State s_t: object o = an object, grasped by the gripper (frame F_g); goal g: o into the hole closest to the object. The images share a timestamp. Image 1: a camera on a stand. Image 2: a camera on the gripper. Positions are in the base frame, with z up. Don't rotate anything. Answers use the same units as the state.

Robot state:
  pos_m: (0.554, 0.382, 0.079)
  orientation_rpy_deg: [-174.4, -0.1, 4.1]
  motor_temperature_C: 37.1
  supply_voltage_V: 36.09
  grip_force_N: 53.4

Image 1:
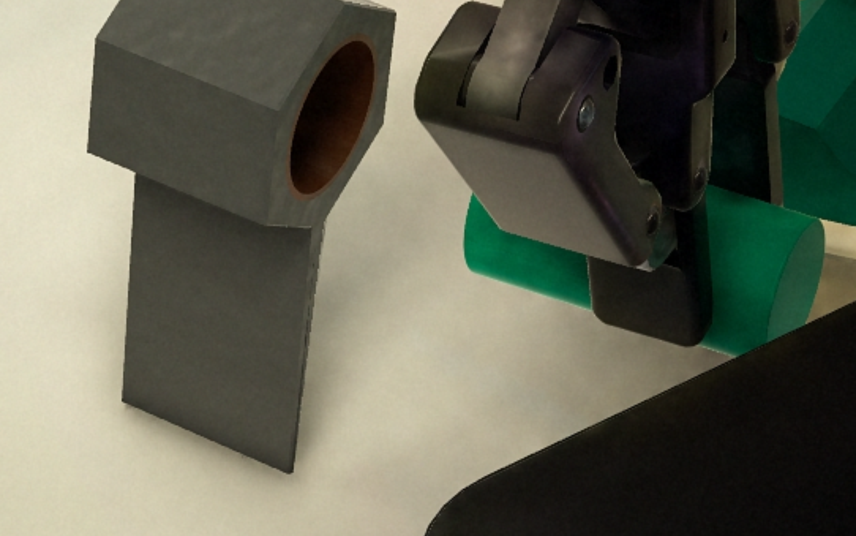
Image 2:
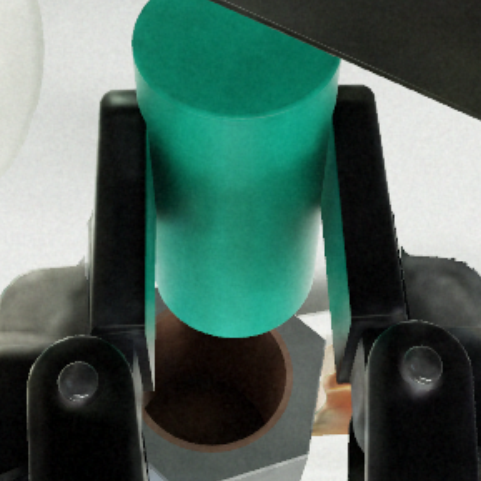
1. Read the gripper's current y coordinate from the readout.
0.382
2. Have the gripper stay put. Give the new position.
(0.554, 0.382, 0.079)
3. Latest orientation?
[-174.4, -0.1, 4.1]
